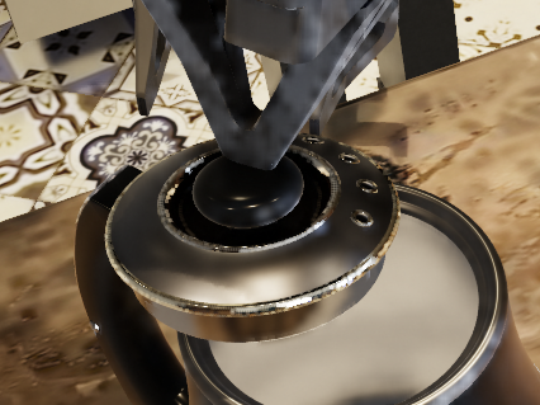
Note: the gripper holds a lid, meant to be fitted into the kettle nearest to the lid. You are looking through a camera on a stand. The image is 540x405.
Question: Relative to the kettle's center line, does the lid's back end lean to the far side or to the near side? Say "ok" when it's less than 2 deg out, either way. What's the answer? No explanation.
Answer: far side

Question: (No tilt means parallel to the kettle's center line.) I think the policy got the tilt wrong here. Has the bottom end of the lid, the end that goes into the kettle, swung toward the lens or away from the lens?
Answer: toward

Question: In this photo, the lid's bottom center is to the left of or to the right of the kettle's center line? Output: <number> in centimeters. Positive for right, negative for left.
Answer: -1.95

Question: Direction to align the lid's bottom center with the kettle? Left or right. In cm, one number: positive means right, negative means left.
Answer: +1.95

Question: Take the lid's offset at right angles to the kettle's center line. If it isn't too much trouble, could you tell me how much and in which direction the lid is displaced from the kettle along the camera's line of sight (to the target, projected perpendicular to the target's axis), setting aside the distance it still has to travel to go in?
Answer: 8.8 mm away from the camera

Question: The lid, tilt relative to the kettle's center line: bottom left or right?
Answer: left

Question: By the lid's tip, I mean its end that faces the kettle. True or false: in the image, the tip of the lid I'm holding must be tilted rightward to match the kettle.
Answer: True

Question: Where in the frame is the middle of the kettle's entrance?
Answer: (339, 295)

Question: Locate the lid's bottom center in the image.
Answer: (258, 258)

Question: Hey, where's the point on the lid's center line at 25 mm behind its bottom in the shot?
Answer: (247, 184)

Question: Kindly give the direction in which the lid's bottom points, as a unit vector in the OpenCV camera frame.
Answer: [0.09, 0.82, 0.57]

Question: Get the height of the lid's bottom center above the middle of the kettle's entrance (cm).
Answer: 1.22 cm

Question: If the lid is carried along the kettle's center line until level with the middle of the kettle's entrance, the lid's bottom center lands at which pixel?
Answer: (265, 287)

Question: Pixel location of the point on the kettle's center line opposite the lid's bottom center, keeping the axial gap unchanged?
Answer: (333, 266)

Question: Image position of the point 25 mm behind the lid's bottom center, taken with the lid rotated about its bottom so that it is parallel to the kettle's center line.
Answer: (242, 195)
